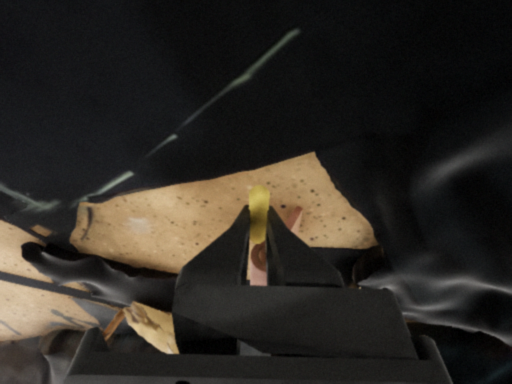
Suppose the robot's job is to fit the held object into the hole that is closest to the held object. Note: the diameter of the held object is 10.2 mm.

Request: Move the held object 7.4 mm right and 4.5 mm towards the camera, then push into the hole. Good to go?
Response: No. Swing the held object's back end 6 deg towards the camera, pivoting on its leading end. Then make that move, and push it straight in.
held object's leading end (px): (257, 239)
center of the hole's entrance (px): (269, 255)
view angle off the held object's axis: 39 deg
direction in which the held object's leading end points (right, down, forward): [-0.03, 0.73, 0.68]
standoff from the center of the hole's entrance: 9.0 mm
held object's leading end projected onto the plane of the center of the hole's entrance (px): (257, 248)
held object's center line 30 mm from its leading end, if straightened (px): (258, 206)
